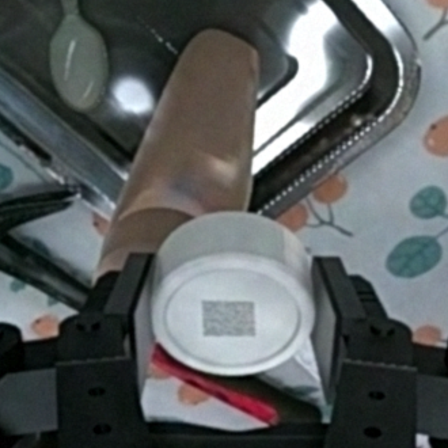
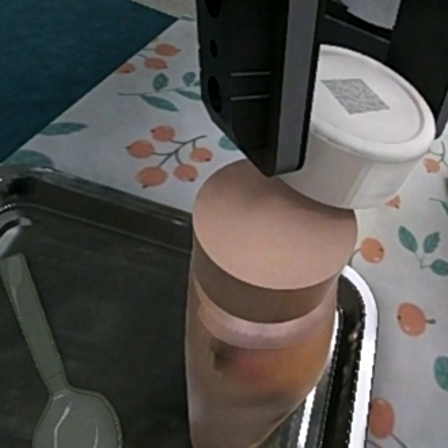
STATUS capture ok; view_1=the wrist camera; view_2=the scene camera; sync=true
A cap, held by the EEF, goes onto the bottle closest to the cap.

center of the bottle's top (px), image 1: x=155, y=296
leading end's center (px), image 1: x=232, y=275
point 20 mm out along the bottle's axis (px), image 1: x=143, y=345
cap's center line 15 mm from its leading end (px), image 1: x=232, y=314
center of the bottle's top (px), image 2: x=281, y=214
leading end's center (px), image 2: x=335, y=148
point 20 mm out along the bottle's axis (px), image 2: x=299, y=150
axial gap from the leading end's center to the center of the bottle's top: 3.6 mm
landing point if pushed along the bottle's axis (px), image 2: x=331, y=158
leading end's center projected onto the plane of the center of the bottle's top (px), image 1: x=232, y=267

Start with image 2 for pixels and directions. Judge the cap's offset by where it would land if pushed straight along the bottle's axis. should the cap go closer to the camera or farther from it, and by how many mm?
closer to the camera, 23.9 mm

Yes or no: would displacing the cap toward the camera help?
Yes

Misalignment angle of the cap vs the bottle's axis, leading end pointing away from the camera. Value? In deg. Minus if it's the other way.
-1

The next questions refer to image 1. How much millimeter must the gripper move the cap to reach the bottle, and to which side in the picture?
19.9 mm to the left
